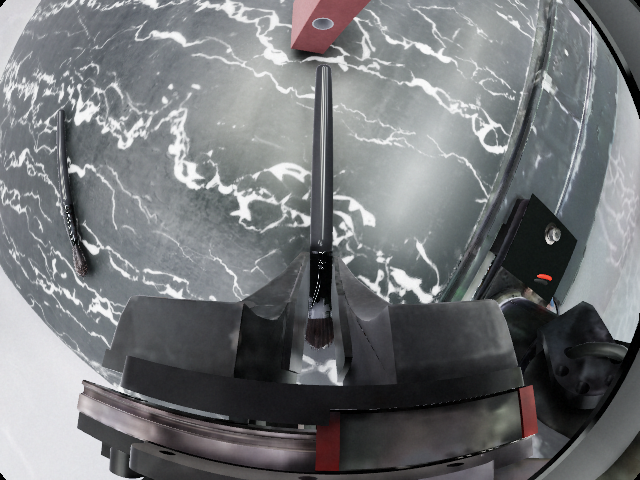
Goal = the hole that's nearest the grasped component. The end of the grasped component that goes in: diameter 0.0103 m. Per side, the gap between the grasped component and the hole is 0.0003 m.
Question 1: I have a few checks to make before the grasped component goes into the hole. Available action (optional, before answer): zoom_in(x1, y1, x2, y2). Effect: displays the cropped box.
zoom_in(260, 10, 390, 140)
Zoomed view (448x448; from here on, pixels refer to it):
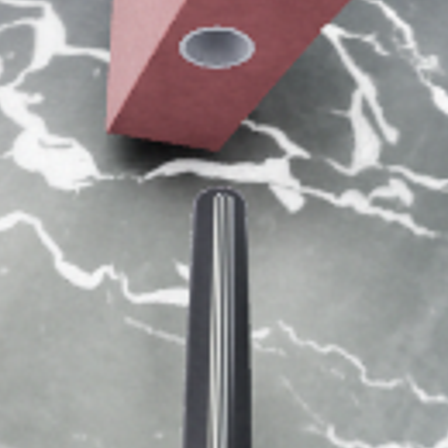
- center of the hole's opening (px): [216, 47]
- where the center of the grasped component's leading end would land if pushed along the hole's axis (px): [220, 63]
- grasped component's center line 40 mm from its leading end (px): [218, 409]
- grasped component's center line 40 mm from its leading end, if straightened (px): [219, 408]
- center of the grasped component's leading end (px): [220, 190]
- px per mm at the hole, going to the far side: 3.2
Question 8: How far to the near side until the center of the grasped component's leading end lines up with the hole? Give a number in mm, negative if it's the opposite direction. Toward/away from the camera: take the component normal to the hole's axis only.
+5
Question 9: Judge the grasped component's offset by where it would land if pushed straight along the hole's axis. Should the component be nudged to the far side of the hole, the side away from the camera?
No
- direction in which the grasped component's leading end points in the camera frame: [0.01, -0.99, -0.14]
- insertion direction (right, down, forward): [0.01, -0.99, -0.13]
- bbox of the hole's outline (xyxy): [184, 29, 248, 65]
